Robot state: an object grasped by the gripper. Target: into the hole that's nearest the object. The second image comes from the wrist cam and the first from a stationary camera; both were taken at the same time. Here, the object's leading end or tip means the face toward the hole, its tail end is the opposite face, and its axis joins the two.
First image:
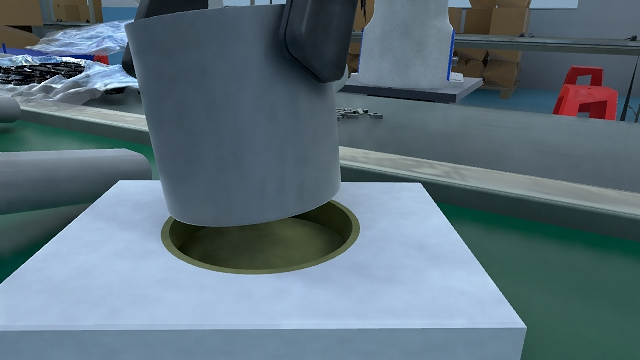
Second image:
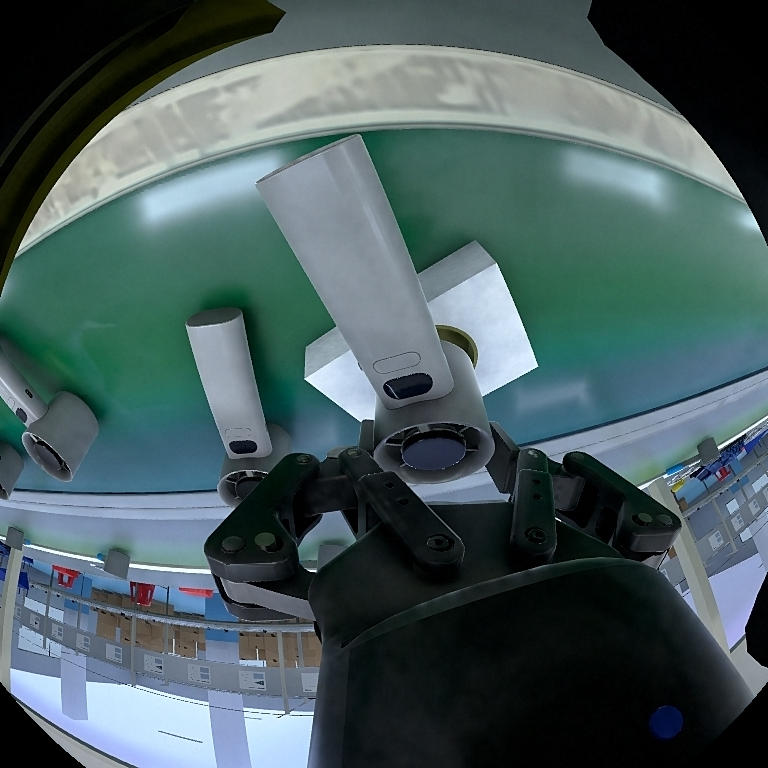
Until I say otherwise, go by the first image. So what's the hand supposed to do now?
Swing the object's tail end 7° to the right and 5° nearer to the camera, pivoting on its leading end. Shift the object 0.0019 m to the right and 0.0039 m nearer to the camera. Then guide it straight in.

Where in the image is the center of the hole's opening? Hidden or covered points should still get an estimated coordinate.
[263, 222]

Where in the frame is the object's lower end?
[256, 194]

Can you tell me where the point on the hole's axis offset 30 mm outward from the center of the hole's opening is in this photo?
[261, 131]

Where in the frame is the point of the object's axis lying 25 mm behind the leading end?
[245, 117]

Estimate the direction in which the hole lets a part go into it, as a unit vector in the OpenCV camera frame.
[-0.02, 0.94, 0.33]

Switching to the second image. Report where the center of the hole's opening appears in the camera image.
[428, 367]

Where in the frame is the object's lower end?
[425, 375]

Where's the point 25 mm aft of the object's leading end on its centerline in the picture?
[429, 409]

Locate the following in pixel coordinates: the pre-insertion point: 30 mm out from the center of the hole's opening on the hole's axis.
[441, 406]

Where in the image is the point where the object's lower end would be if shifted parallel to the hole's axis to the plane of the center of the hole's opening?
[422, 365]

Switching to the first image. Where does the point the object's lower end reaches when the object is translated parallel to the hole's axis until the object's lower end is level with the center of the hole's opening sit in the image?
[257, 217]
